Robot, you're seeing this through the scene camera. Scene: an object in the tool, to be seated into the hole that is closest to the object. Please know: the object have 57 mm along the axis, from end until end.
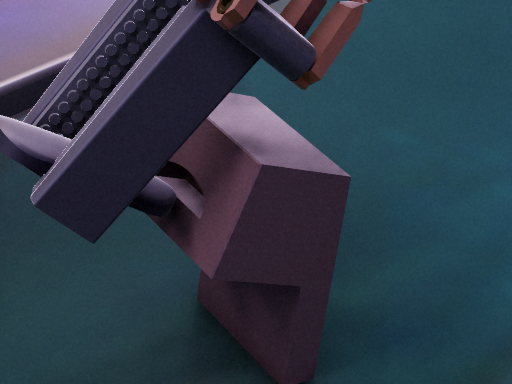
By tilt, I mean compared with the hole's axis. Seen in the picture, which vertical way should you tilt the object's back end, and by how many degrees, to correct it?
Down, 13°
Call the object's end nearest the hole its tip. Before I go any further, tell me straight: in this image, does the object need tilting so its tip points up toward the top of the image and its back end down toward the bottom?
Yes
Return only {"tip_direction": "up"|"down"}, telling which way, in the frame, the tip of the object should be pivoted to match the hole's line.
{"tip_direction": "up"}
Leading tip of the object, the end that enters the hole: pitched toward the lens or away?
Toward the lens
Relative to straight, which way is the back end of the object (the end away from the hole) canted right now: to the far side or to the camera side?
Far side
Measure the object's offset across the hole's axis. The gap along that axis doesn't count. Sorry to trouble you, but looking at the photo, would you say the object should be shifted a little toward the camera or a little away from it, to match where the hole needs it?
toward
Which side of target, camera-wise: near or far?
Far.
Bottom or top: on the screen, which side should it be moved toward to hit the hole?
top
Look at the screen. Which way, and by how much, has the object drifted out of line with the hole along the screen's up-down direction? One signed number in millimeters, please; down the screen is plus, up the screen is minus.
+4.4 mm
